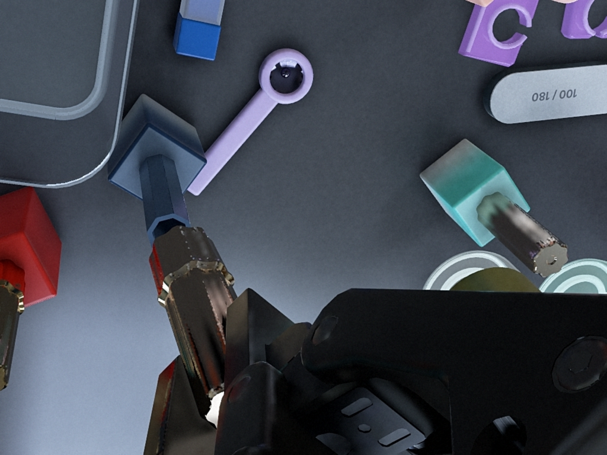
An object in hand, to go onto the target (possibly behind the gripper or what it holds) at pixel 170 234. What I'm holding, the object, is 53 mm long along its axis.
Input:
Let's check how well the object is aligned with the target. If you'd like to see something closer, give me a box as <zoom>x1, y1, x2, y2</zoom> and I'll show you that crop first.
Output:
<zoom>80, 100, 360, 380</zoom>
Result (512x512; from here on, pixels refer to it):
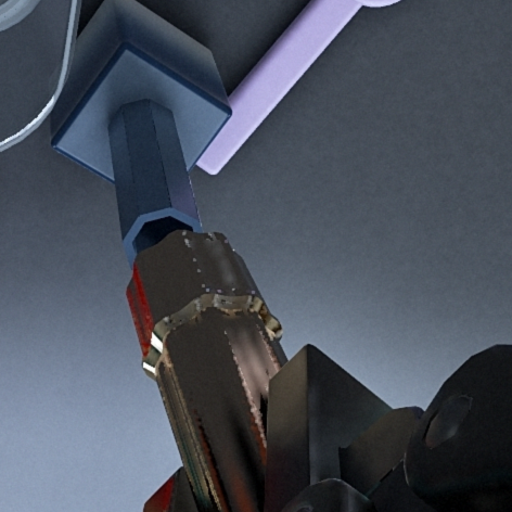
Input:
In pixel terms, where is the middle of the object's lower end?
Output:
(186, 278)
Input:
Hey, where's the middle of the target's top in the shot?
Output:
(165, 245)
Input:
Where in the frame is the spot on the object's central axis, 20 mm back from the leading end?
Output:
(221, 368)
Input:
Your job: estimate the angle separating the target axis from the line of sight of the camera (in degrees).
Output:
27
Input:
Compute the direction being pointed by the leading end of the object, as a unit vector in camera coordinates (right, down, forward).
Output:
[-0.36, -0.55, 0.75]
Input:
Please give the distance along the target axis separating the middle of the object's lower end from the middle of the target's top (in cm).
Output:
2.66
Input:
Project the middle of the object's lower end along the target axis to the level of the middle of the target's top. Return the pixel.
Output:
(169, 199)
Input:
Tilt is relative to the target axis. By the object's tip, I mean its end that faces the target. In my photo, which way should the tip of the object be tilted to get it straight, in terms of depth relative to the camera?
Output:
Away from the camera
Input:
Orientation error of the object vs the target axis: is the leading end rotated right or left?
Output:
left
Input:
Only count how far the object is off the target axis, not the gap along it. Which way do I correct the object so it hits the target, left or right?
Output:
left
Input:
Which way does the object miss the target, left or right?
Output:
right
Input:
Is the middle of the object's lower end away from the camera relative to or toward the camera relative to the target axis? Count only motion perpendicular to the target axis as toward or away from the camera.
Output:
toward
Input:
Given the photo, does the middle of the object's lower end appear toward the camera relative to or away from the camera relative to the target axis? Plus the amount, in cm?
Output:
0.79 cm toward
